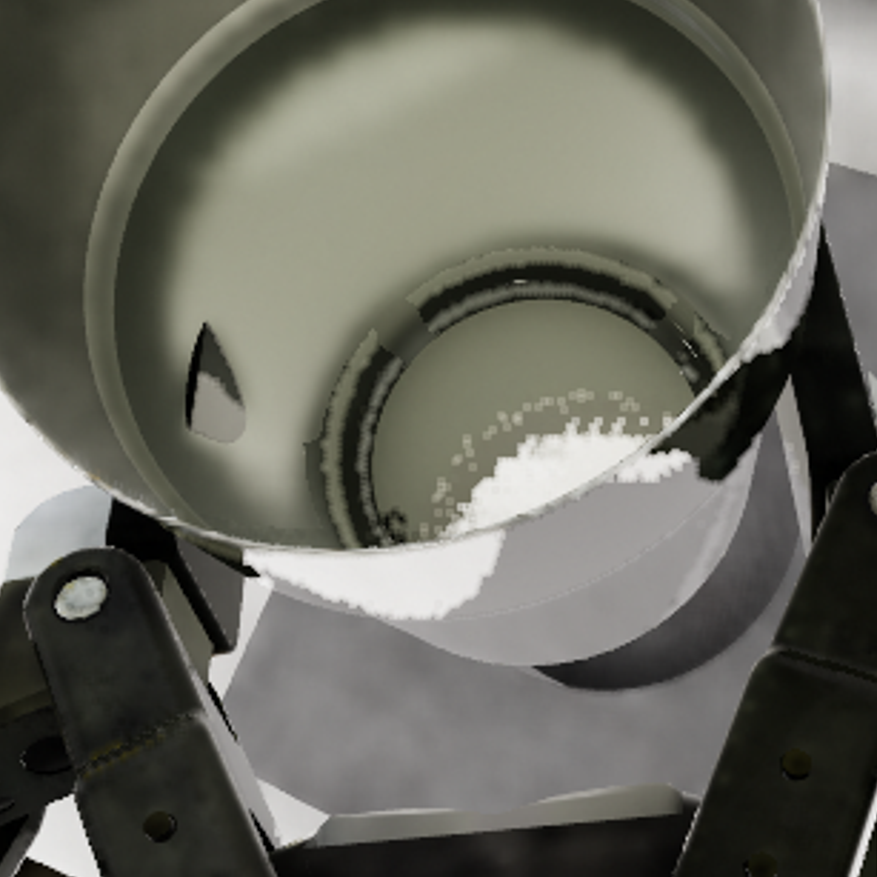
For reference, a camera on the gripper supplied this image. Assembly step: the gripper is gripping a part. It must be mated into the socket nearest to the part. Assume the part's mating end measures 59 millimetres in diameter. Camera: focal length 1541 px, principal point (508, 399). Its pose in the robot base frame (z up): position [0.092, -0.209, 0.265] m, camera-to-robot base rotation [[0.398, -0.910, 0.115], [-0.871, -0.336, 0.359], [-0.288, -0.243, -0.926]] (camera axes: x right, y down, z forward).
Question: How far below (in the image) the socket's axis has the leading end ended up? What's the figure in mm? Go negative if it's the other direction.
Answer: 0.8
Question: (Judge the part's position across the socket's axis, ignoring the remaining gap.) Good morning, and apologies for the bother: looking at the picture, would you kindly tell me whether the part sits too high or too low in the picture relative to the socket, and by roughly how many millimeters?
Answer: Too low, by 0.8 mm
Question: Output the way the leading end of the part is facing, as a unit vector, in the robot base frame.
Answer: [-0.11, 0.10, -0.99]
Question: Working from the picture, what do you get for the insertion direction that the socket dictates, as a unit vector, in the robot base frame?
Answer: [0.00, 0.00, -1.00]
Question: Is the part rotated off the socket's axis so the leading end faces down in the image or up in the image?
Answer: Down
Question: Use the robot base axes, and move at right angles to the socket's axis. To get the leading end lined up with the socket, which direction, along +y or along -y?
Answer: -y
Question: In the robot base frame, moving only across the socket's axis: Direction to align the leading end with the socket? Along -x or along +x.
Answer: +x
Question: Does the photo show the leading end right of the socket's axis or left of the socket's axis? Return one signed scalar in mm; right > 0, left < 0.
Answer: -2.5
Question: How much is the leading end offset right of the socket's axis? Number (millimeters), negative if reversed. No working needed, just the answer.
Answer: -2.5
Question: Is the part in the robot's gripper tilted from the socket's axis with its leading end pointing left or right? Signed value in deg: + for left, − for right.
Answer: 8
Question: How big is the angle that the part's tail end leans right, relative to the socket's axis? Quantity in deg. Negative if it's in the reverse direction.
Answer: 8
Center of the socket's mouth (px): (606, 492)
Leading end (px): (537, 457)
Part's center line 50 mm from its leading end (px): (473, 328)
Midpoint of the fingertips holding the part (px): (491, 278)
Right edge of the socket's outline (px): (804, 480)
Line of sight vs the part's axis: 17 degrees
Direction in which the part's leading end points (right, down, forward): [0.15, 0.30, 0.94]
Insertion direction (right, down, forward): [0.29, 0.24, 0.93]
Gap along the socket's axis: 29.8 mm
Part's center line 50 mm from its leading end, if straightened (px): (408, 358)
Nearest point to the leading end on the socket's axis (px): (555, 450)
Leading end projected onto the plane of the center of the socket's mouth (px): (590, 498)
